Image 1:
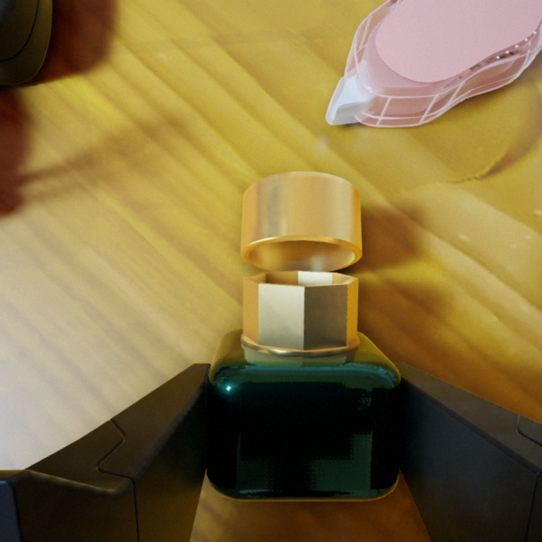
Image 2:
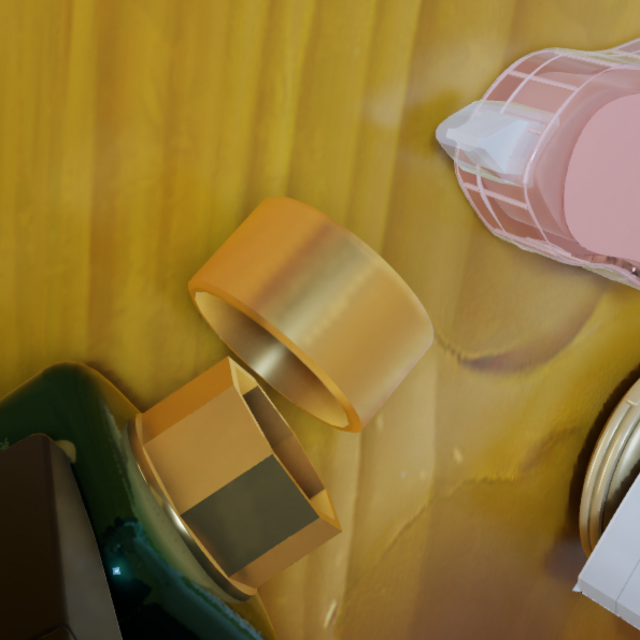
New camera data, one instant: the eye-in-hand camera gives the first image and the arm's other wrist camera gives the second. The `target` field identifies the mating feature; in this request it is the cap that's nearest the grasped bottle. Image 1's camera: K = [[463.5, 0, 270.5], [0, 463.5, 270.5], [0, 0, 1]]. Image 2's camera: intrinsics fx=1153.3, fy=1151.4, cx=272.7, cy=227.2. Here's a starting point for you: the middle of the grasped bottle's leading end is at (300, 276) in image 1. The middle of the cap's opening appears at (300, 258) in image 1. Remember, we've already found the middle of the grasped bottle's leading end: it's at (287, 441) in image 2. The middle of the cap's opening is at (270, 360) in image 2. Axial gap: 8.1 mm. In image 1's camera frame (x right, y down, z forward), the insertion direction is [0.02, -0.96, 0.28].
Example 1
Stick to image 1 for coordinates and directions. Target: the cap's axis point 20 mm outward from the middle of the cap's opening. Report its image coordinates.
(300, 337)

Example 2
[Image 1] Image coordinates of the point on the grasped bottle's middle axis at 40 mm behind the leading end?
(296, 448)

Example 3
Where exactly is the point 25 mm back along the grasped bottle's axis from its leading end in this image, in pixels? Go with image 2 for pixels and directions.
(121, 554)

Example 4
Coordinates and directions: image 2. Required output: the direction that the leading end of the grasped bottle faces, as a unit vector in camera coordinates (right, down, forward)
[0.82, -0.57, -0.02]

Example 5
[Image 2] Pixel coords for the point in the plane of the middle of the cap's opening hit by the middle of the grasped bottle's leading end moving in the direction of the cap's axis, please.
(328, 391)

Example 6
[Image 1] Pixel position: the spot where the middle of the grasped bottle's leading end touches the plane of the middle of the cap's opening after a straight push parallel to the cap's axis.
(300, 241)

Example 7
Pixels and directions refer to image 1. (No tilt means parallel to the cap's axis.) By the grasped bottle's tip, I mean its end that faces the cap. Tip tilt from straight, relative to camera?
22° toward the camera.

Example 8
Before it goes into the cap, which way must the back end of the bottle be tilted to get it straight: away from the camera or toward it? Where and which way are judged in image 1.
The back end must be tilted 22° toward the camera.

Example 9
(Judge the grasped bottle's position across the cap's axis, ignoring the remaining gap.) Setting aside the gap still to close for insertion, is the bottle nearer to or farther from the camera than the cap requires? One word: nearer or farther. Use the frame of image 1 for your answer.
nearer

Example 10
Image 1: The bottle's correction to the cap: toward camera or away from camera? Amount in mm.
Away from camera, 12.6 mm.

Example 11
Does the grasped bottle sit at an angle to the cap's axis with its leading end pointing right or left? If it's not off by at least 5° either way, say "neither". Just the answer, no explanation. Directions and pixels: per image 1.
neither
